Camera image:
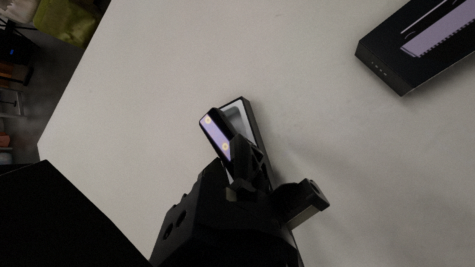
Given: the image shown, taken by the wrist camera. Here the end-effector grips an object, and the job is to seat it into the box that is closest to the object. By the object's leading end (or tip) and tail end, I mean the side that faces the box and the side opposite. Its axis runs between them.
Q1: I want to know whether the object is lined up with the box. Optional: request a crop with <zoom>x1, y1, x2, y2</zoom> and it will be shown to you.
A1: <zoom>170, 30, 350, 210</zoom>
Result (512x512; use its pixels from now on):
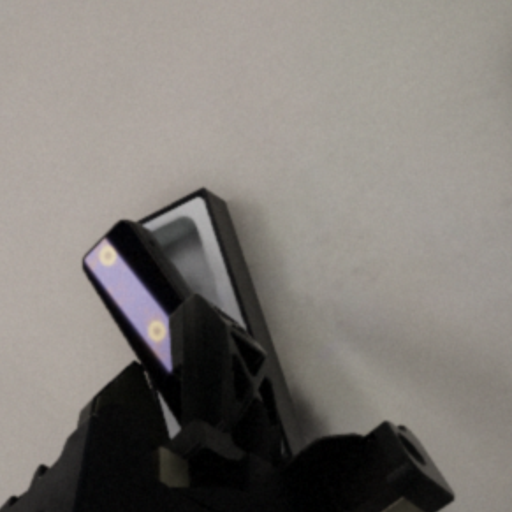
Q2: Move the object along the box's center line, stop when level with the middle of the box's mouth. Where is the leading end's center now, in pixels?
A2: (191, 333)
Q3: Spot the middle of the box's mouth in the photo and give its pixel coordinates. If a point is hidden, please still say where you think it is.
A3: (190, 335)
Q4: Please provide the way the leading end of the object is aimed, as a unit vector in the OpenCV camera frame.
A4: [0.45, 0.03, 0.89]
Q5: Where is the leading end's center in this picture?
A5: (185, 333)
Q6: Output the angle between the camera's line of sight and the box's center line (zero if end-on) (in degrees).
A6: 27.1°
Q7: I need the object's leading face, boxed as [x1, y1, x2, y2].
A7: [105, 224, 282, 454]
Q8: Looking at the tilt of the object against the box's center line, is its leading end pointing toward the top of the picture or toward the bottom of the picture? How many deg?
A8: up, 3.3°
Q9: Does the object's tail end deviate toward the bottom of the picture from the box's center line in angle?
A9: yes
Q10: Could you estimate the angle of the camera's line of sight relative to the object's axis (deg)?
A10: 27.4°
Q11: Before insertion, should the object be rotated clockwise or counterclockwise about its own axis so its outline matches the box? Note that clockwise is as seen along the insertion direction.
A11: clockwise
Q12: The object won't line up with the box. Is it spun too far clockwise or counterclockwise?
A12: It's spun 17.6° too far counterclockwise.
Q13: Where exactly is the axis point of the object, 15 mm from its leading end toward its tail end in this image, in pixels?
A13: (164, 335)
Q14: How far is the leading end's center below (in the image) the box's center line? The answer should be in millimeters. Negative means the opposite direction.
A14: -1
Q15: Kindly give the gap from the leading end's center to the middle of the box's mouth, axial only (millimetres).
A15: 5 mm
